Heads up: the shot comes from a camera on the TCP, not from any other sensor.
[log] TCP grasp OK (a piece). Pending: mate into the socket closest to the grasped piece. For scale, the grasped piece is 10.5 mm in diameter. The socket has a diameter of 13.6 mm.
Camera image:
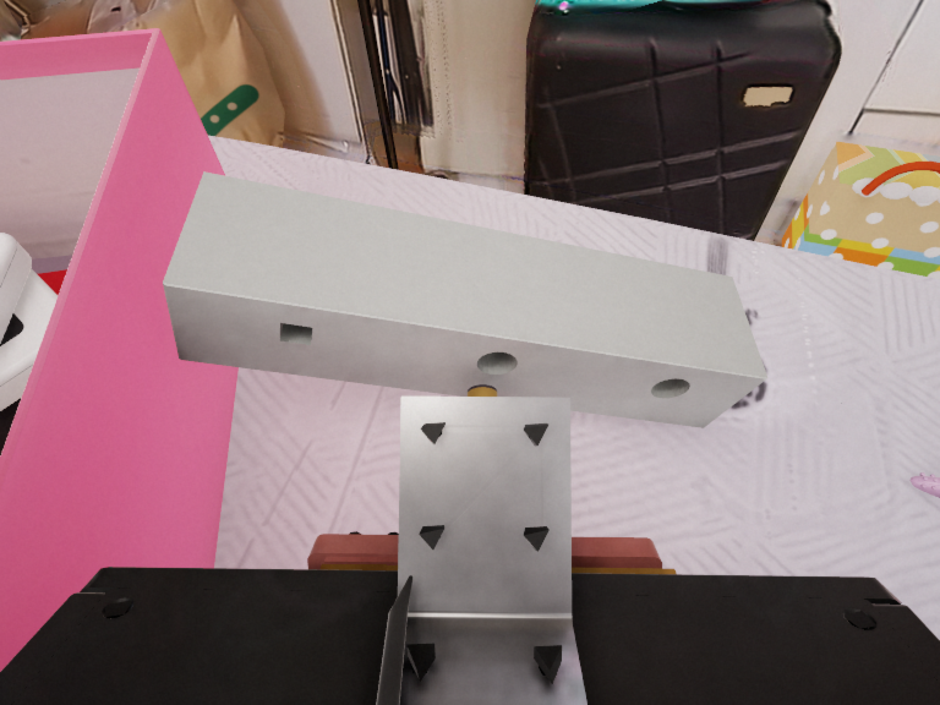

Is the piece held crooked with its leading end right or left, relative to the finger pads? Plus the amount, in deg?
Can't tell exactly from this view: somewhere between 10 deg left and 43 deg right. I'd look again from closer, or from another side.
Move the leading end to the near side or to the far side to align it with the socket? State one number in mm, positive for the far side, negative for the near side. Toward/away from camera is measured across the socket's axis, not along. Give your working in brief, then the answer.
Leading end at (482, 391), socket at (497, 363)
Gap along the axis ≈ 4.8 mm
Pushed straight in, it lands at (481, 379)
Its miss has a component of 15.1 px to the far side
Scale that way ≈ 1.58 px/mm
Offset = 15.1 / 1.58 = 9.6 mm
Answer: -9.6
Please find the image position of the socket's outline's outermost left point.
(476, 364)
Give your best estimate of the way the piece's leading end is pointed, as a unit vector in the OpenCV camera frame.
[0.00, -0.85, 0.53]
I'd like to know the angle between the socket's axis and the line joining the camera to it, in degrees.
57 deg
